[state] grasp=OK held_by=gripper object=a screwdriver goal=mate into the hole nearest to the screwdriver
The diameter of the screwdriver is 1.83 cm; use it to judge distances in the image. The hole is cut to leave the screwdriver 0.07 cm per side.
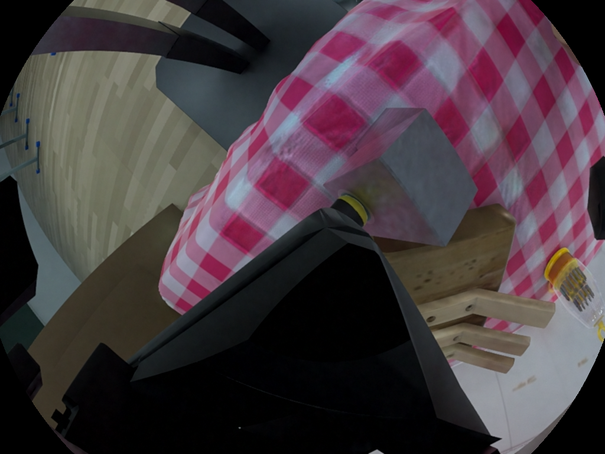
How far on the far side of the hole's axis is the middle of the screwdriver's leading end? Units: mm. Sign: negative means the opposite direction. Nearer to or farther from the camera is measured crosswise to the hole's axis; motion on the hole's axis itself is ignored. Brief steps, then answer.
Leading end at [357, 205], hole at [355, 207]
Gap along the axis ≈ 0.4 mm
Pushed straight in, it lands at [357, 205]
Its miss has a component of 2.7 px nearer to the camera
Scale that way ≈ 0.68 px/mm
Offset = 2.7 / 0.68 = 4.0 mm
=> -4.0
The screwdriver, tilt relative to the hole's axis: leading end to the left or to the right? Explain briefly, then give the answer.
Leading end at [357, 205]
10 mm back along its center line: [343, 219]
If it were straight, that would be at [343, 220]
The difference has a component of 1.2 px to the left
At about 2.11 px/mm, that's 1.2 / 2.11 = 0.6 mm
Its rear end leans asin(0.6 / 10) = 3° that way, so its leading end points to the right
=> right
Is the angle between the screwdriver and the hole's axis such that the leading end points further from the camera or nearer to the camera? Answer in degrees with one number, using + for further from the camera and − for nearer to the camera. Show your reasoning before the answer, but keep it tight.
If it were straight, the screwdriver would be seen about 70° from end-on
It's seen about 69° from end-on
Its rear end leans 70 - 69 = 1° nearer to the camera, so its leading end points further from the camera
=> +1
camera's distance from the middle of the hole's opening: 11.3 cm
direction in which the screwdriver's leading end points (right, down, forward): [0.73, -0.67, 0.11]
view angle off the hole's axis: 70°
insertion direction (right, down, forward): [0.69, -0.71, 0.11]
